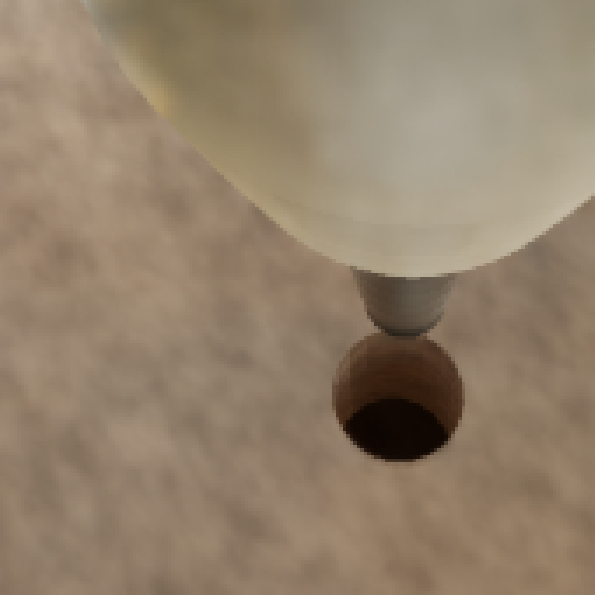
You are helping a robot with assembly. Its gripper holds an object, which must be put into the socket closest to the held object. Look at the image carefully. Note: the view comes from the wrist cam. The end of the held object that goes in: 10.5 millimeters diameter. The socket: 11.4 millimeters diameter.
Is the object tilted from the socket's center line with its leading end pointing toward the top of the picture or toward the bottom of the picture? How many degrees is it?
0 degrees
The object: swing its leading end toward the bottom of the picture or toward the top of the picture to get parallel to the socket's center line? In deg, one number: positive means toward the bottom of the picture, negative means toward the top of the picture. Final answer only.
0
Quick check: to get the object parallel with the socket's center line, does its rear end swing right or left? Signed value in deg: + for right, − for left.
0
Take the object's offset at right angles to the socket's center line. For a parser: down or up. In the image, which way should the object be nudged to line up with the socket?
down
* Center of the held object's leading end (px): (404, 296)
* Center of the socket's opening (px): (398, 394)
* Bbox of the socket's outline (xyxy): [332, 329, 464, 461]
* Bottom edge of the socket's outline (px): (401, 462)
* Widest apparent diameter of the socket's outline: 134 px
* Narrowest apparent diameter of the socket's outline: 129 px
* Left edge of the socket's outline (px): (332, 396)
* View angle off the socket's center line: 11 degrees
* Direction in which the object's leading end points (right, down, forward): [0.10, 0.42, 0.90]
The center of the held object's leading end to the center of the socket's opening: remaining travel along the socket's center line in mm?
Hard to tell when looking along the axis: roughly 17 to 39 mm. A side view would help.
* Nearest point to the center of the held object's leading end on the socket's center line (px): (402, 324)
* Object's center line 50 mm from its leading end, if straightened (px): (416, 85)
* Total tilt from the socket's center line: 1 degree
